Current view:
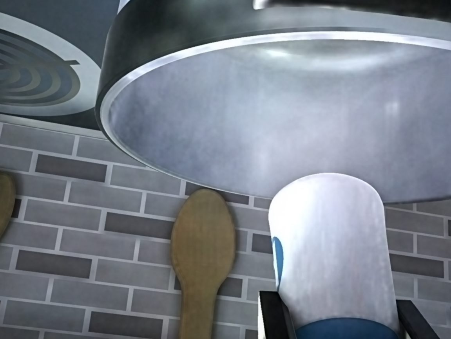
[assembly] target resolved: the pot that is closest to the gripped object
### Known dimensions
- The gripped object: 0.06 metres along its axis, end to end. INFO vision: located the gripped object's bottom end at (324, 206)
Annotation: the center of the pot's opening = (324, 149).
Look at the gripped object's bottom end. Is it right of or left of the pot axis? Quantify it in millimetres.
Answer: 0 mm
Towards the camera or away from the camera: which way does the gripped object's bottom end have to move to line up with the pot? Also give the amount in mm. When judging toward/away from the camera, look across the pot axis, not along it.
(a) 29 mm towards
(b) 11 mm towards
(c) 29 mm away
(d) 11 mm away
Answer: a
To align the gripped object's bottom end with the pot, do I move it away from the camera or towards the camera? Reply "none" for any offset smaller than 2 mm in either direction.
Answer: Towards
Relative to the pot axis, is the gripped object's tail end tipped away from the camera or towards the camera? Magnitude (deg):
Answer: 25.6° towards
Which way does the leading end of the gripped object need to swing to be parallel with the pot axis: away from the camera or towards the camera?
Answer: Towards
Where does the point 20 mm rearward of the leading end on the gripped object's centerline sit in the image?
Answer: (330, 260)
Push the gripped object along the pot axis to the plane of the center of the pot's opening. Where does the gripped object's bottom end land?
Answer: (325, 179)
